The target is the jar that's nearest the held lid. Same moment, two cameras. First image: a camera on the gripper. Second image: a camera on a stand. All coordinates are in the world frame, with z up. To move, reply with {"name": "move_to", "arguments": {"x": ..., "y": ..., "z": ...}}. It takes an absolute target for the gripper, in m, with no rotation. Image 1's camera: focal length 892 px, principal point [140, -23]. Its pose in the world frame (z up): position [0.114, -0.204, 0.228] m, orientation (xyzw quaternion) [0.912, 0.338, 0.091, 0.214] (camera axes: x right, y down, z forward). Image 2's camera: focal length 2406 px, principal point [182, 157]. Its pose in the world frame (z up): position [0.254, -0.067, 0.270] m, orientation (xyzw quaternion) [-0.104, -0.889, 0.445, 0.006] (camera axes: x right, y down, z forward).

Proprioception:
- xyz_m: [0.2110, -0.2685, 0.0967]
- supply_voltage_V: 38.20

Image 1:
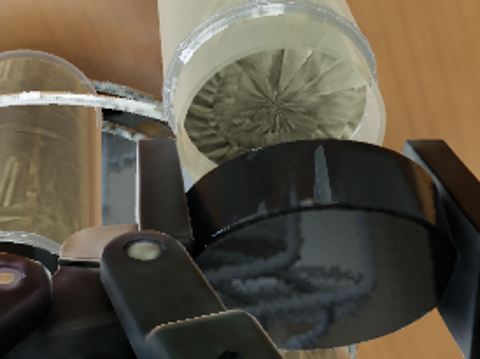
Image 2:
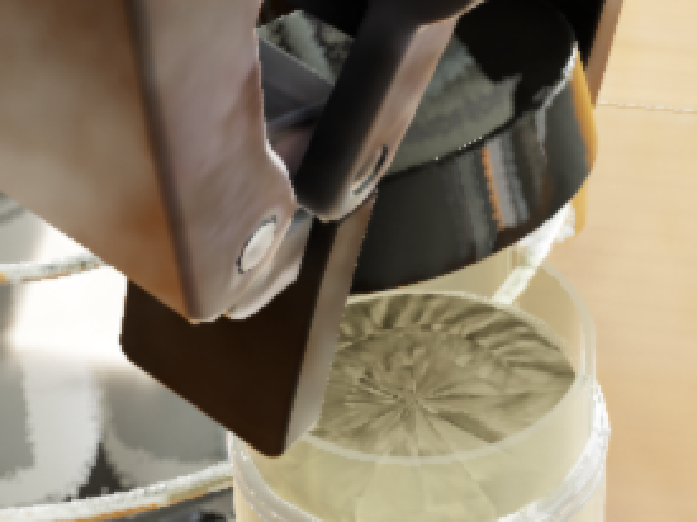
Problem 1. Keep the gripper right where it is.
{"name": "move_to", "arguments": {"x": 0.2110, "y": -0.2685, "z": 0.0967}}
